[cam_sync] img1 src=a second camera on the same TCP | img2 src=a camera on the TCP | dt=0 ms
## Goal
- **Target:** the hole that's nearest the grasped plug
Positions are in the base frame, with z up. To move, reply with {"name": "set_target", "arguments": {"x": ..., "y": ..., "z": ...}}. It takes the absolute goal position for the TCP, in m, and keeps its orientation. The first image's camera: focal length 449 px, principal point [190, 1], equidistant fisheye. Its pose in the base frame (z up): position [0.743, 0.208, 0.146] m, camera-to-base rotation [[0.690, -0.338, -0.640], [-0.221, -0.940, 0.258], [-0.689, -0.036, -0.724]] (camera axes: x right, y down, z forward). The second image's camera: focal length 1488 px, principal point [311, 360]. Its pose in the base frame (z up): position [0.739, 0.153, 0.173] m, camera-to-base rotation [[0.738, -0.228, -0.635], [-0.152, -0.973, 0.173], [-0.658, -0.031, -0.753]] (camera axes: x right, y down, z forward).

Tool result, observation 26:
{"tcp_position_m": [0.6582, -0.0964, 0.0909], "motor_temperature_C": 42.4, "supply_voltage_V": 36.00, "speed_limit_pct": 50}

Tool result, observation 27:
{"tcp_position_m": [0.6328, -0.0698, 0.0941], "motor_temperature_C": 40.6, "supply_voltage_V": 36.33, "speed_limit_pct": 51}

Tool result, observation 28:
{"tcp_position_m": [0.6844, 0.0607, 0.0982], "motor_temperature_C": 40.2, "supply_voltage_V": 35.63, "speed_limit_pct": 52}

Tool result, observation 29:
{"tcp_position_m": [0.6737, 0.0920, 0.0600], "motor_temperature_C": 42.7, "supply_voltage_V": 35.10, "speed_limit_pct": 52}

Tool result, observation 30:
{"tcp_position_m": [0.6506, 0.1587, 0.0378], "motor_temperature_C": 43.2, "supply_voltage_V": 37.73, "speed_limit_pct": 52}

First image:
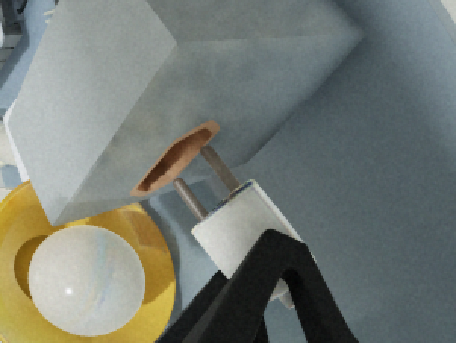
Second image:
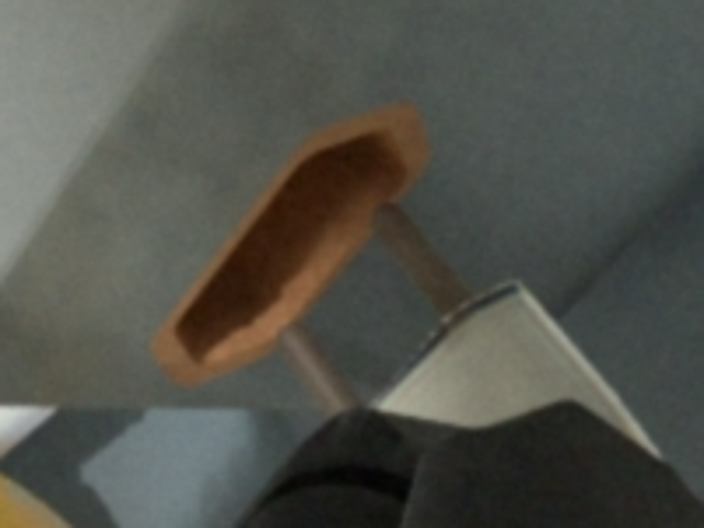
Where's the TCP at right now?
[0.6506, 0.1587, 0.0378]
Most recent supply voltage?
37.73 V
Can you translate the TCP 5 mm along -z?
{"name": "set_target", "arguments": {"x": 0.6506, "y": 0.1587, "z": 0.0328}}
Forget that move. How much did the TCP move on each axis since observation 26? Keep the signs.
[-0.0076, 0.2551, -0.0531]
